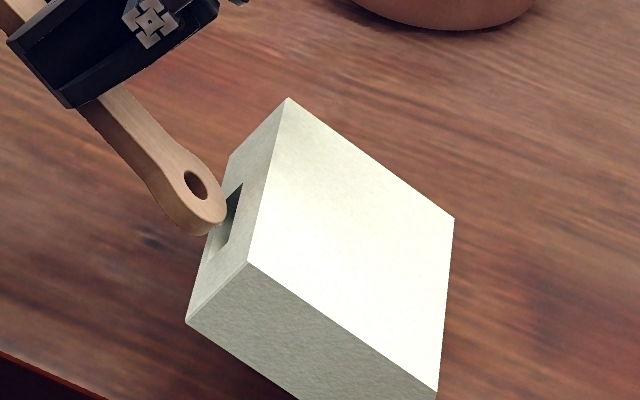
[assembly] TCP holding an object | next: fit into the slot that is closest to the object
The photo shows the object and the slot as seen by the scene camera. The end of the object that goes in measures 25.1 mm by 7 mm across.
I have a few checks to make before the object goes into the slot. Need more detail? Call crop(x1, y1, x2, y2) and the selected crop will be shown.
crop(40, 70, 300, 330)
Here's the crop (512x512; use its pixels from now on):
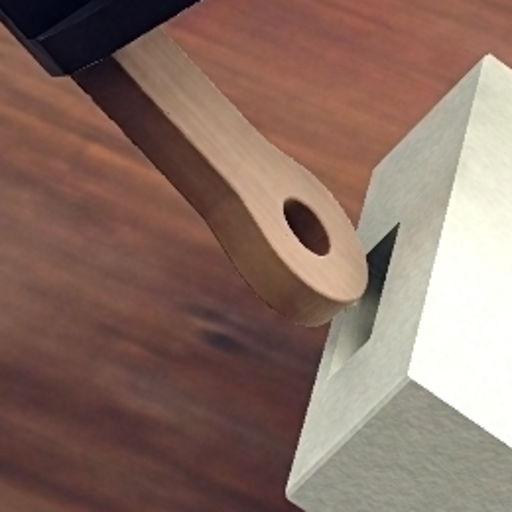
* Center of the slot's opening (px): [364, 299]
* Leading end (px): [349, 301]
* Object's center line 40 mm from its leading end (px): [157, 96]
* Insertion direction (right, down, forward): [0.78, 0.56, 0.29]
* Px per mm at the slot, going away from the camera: 1.8
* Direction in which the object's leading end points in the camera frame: [0.65, 0.71, 0.27]
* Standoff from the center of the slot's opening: 0.0014 m
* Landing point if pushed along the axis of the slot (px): [356, 307]
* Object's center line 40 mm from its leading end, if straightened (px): [118, 141]
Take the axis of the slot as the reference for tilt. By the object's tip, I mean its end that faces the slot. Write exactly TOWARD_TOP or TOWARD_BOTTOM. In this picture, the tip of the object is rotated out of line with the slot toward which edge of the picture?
TOWARD_BOTTOM
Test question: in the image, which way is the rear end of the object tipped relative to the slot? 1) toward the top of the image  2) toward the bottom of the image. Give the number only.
1
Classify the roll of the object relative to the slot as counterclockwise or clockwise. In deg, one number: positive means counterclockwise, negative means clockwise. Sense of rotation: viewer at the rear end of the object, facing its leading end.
5
